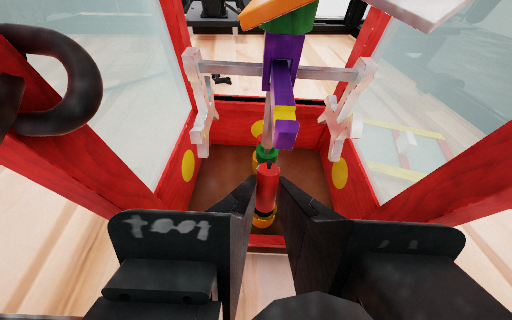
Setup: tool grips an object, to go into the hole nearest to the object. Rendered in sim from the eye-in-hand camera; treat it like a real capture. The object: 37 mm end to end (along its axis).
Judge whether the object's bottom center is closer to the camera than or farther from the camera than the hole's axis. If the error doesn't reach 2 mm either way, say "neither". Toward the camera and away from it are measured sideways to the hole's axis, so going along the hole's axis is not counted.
neither

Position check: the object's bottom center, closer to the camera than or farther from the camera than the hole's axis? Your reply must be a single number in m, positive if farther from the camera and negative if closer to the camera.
-0.0008

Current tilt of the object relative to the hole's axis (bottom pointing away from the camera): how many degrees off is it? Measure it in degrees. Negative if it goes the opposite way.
-20

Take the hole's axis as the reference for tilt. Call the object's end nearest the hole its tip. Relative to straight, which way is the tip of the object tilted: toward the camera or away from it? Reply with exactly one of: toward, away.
toward
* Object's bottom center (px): x=264, y=205
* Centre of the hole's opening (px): x=263, y=206
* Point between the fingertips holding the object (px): x=266, y=183
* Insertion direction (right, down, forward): [-0.03, 0.62, 0.79]
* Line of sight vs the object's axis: 43°
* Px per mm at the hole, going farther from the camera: 1.3
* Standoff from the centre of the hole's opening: 0.0042 m
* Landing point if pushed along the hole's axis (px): x=263, y=207
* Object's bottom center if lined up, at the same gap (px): x=263, y=204
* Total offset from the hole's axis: 0.0010 m
